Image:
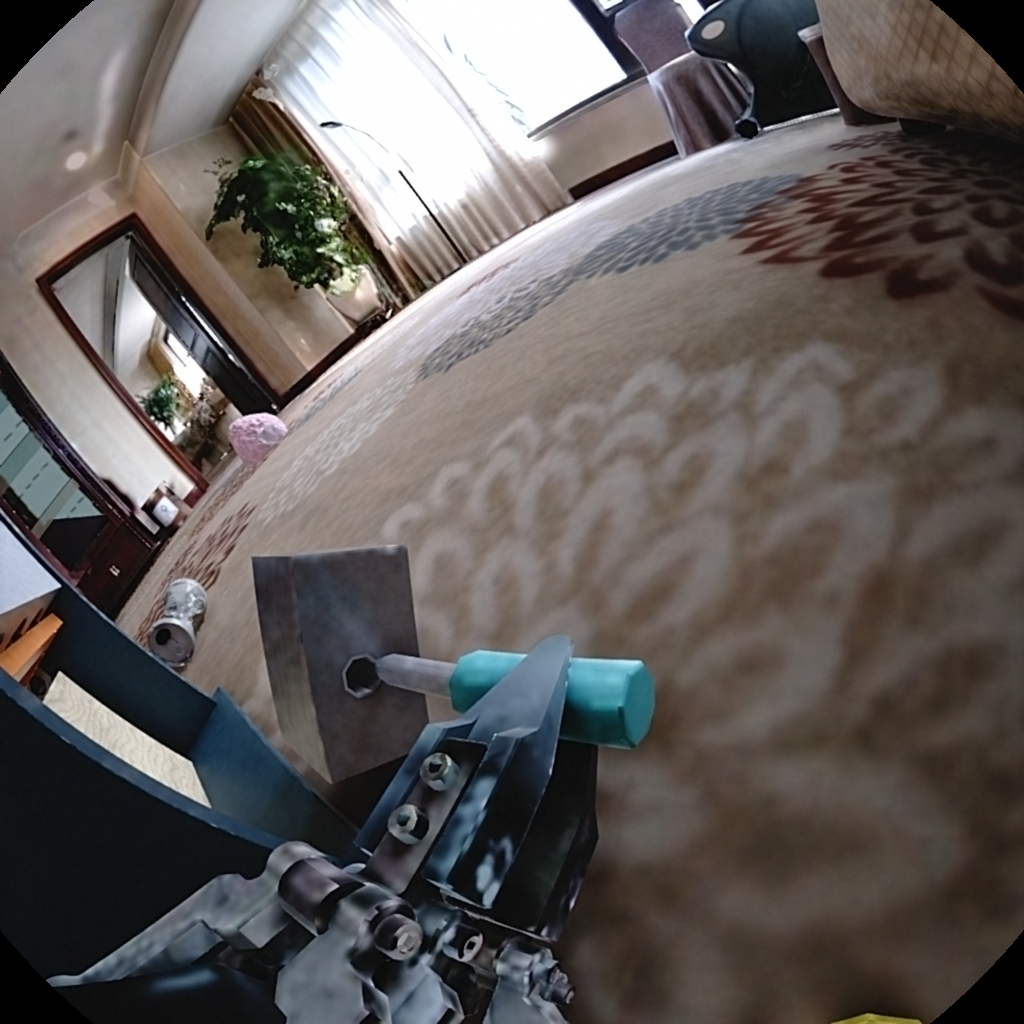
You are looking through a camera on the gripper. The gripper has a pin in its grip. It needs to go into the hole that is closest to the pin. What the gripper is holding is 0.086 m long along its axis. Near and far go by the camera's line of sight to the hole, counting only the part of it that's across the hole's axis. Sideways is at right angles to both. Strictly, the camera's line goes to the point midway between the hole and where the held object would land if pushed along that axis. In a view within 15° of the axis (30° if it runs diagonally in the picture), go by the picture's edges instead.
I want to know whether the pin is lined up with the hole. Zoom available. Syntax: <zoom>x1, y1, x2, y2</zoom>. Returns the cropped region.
<zoom>330, 600, 460, 730</zoom>
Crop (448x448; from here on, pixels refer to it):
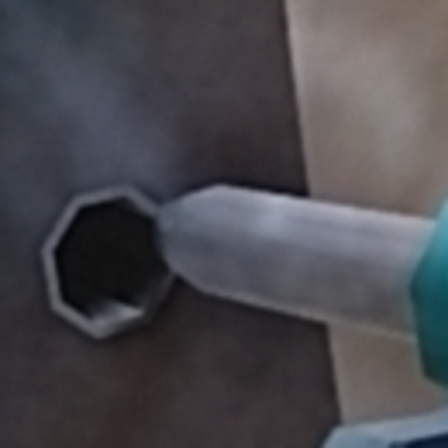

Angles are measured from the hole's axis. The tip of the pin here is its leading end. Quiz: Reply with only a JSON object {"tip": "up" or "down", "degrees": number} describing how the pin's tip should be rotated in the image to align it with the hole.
{"tip": "up", "degrees": 4}

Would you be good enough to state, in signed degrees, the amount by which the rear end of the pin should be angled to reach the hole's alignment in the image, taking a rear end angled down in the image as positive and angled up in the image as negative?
+4°

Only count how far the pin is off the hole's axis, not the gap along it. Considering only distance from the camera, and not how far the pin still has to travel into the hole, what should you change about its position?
Move it closer to the camera

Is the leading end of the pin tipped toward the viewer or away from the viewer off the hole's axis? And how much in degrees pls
3° toward

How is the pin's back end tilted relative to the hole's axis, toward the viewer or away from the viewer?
Away

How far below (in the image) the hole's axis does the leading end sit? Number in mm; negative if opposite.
-4.8

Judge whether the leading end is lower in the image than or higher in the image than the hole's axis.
Higher

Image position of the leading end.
(172, 230)

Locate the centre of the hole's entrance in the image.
(112, 261)

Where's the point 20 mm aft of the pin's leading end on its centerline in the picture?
(311, 259)

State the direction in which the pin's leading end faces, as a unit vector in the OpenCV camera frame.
[-0.79, 0.12, 0.61]

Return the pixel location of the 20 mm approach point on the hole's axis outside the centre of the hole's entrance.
(230, 309)

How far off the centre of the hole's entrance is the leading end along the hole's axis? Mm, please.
1.8 mm

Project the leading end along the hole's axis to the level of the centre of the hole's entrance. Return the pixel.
(162, 226)
